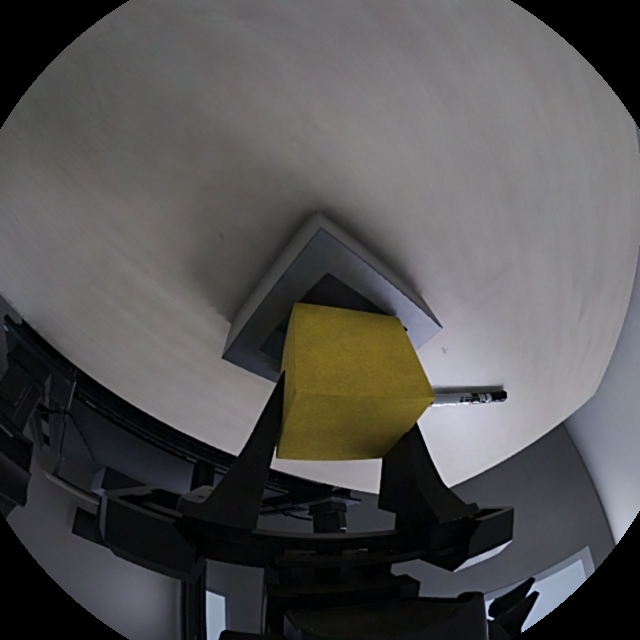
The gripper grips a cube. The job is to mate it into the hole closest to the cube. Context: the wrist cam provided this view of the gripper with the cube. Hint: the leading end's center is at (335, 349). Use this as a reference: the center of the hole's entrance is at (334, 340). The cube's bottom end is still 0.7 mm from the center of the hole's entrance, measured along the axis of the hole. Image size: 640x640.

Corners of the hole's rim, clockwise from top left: (325, 269), (409, 330), (339, 388), (257, 350)
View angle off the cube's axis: 44.2°
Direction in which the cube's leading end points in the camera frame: [-0.06, -0.60, 0.80]
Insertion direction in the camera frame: [-0.08, -0.60, 0.79]
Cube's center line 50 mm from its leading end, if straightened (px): (348, 420)
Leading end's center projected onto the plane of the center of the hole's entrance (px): (335, 348)

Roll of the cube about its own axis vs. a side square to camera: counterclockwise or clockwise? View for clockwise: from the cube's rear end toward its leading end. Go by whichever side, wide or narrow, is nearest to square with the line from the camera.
Clockwise

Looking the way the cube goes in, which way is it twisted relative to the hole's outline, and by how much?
Counterclockwise, 26.4°

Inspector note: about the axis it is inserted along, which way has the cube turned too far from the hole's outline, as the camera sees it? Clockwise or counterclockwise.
counterclockwise

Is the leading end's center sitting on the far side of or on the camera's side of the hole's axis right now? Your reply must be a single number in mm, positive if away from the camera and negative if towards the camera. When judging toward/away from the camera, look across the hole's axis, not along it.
+6.8

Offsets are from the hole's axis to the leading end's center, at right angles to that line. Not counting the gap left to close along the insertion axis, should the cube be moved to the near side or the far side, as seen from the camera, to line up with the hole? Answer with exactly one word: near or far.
near

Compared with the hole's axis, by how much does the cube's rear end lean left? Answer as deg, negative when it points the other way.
+0.8
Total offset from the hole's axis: 6.8 mm
